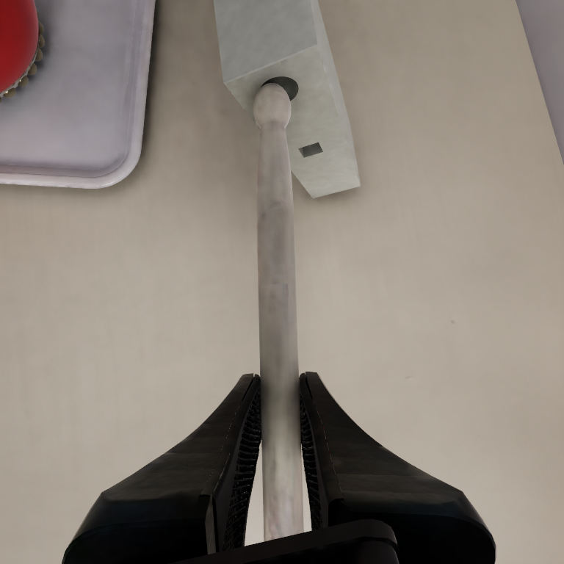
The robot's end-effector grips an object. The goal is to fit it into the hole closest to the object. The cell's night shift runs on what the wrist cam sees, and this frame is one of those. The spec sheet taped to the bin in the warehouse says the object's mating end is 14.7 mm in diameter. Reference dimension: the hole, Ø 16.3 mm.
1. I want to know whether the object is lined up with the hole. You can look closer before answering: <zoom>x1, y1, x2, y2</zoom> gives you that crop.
<zoom>190, 30, 370, 210</zoom>
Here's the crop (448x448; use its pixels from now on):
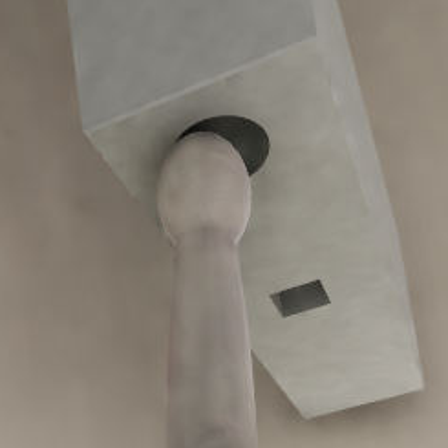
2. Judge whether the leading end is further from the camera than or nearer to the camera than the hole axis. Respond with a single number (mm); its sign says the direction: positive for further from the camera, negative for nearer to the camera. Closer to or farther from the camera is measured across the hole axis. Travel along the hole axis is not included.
-4.4
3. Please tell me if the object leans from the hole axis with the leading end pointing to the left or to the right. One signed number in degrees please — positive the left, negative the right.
-6
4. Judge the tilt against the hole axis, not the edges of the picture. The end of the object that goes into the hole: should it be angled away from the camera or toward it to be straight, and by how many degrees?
Away from the camera, 2°
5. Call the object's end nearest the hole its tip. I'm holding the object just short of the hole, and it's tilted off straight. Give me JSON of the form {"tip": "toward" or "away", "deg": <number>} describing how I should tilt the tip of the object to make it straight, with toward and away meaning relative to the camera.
{"tip": "away", "deg": 2}
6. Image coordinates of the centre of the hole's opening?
[220, 153]
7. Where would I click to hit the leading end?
[202, 139]
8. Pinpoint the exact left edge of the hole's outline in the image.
[171, 162]
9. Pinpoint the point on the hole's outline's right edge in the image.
[269, 144]
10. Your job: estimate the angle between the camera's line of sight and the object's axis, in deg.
54
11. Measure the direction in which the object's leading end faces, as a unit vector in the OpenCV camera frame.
[-0.03, -1.00, 0.08]
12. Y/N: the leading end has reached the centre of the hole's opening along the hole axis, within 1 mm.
Yes
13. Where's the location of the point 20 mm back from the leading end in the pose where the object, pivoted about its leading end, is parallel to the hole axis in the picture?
[219, 256]
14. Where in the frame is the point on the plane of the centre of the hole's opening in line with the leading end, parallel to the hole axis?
[202, 136]
